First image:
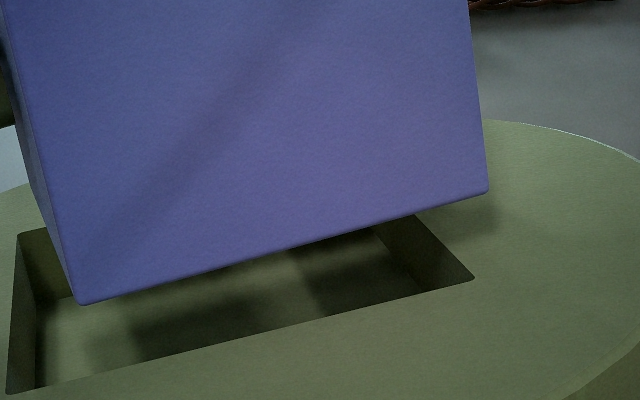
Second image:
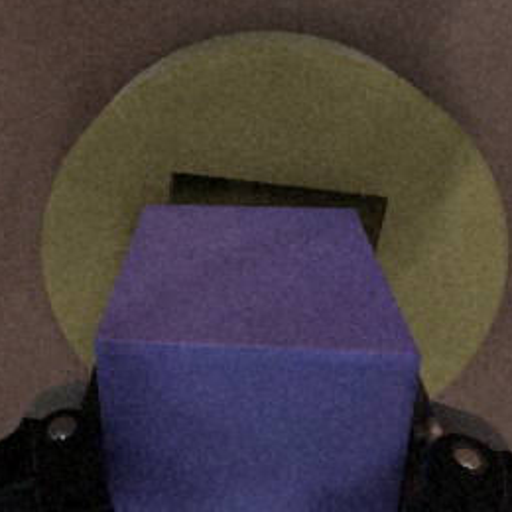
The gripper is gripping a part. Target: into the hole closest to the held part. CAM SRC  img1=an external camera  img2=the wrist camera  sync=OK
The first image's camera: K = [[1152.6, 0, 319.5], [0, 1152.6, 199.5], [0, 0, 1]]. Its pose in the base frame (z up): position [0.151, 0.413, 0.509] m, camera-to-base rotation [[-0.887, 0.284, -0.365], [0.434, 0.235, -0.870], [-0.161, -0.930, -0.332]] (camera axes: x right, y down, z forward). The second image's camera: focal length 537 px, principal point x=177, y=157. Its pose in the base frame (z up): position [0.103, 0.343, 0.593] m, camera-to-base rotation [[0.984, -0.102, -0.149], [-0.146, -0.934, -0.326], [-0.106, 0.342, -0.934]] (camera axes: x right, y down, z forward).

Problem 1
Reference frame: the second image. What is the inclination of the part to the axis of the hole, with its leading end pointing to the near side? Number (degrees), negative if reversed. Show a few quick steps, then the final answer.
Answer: Leading end at x=246, y=295
50 mm back along its center line: x=248, y=427
If it were straight, that would be at x=249, y=426
The difference has a component of 0.8 px to the far side
At about 3.49 px/mm, that's 0.8 / 3.49 = 0.2 mm
Its rear end leans asin(0.2 / 50) = 0° that way
So: 0

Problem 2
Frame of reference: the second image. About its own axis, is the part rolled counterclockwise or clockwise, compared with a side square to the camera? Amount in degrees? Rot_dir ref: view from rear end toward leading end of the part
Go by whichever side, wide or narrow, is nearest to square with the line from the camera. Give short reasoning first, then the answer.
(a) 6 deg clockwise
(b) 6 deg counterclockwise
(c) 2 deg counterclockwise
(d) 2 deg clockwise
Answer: Across its leading end, its midline runs from x=149, y=291 to x=346, y=298
Square to the camera, that would run from x=149, y=293 to x=346, y=296
So it's rolled about 2° clockwise
So: d

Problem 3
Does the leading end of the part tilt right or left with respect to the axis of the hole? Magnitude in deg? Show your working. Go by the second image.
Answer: Leading end at x=246, y=295
50 mm back along its center line: x=248, y=427
If it were straight, that would be at x=249, y=426
The difference has a component of 0.7 px left
At about 4.55 px/mm, that's 0.7 / 4.55 = 0.2 mm
Its rear end leans asin(0.2 / 50) = 0° that way
So: 0 deg

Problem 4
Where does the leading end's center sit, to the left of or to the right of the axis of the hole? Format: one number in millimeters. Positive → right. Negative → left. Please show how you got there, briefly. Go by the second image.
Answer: Leading end at x=246, y=295, hole at x=263, y=278
Gap along the axis ≈ 8.9 mm
Pushed straight in, it lands at x=245, y=279
Its miss has a component of 17.5 px left
Scale that way ≈ 3.13 px/mm
Offset = 17.5 / 3.13 = 5.6 mm
So: -5.6

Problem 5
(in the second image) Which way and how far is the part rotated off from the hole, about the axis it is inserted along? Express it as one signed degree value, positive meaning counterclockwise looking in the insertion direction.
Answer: +7°
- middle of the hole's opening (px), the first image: x=215, y=253
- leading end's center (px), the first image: x=237, y=192
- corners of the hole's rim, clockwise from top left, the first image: x=17, y=233, x=357, y=156, x=477, y=279, x=4, y=396
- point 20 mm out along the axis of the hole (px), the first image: x=191, y=135
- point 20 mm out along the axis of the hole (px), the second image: x=266, y=316
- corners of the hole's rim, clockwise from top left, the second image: x=170, y=171, x=389, y=197, x=346, y=374, x=155, y=347
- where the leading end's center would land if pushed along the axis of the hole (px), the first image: x=247, y=243

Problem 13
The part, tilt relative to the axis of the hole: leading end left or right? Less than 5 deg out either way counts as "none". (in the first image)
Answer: none

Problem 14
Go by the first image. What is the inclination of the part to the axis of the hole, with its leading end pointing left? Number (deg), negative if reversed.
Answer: 0
